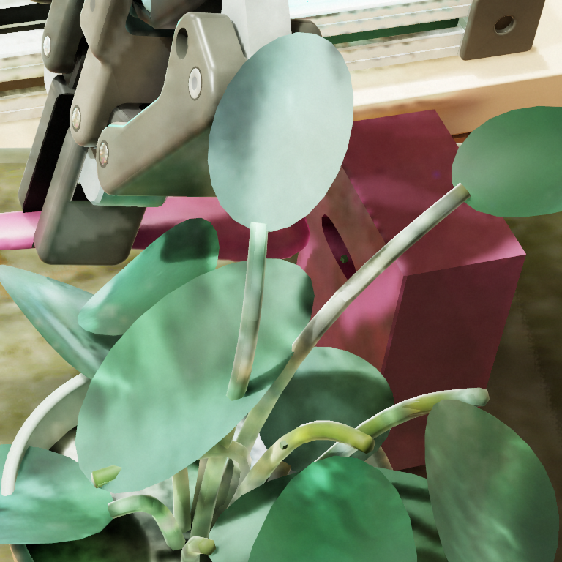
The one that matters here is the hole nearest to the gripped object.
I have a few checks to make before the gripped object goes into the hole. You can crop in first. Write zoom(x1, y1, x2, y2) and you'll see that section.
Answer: zoom(130, 50, 430, 350)
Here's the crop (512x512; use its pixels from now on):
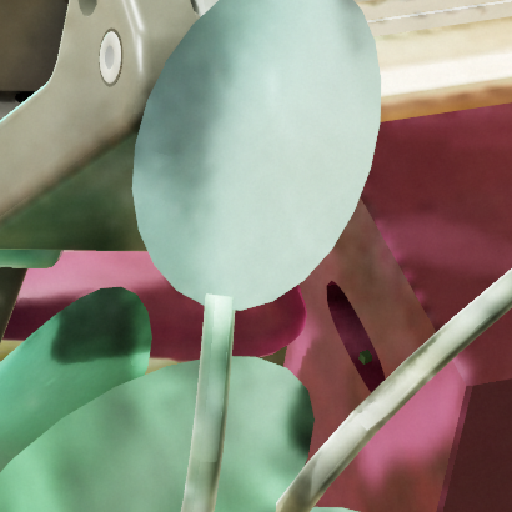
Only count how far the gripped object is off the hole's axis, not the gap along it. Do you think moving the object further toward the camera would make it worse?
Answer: Yes
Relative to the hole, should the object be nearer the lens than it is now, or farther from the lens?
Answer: Farther
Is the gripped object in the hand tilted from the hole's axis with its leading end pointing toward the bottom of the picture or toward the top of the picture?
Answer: Down
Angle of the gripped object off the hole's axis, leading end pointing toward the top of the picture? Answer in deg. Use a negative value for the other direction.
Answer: -7
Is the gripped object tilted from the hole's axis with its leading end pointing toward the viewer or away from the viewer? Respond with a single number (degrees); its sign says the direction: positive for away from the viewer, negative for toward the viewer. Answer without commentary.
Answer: -1
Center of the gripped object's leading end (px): [304, 299]
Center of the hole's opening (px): [355, 340]
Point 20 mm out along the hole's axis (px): [227, 362]
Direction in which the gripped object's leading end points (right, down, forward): [0.95, -0.04, 0.31]
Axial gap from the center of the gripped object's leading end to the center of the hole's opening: 9 mm
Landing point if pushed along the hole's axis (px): [360, 290]
